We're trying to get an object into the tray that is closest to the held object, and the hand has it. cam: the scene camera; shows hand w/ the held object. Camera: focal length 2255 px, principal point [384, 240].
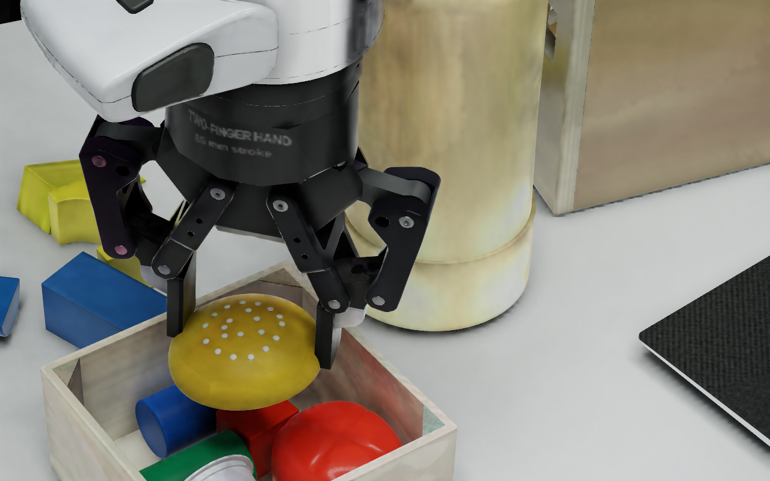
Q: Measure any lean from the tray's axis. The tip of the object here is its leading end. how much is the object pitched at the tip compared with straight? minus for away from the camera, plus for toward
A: +6°
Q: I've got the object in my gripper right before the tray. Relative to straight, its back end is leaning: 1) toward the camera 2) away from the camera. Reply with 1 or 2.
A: 2
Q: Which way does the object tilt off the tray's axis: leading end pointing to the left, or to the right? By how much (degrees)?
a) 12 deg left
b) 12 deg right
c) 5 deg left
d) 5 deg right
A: d
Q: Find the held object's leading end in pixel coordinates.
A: [247, 363]
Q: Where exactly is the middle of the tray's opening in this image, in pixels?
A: [246, 397]
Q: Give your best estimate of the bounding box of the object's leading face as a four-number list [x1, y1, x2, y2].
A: [171, 317, 324, 411]
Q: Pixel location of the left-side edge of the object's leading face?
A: [171, 370]
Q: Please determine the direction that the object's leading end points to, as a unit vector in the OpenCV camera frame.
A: [0.07, 0.82, 0.57]
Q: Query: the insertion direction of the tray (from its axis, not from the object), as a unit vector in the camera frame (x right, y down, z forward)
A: [-0.03, 0.76, 0.65]
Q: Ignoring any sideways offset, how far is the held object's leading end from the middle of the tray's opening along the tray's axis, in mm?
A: 19.8 mm
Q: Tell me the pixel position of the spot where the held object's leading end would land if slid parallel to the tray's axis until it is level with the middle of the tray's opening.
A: [248, 396]
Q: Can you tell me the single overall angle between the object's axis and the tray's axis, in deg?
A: 8
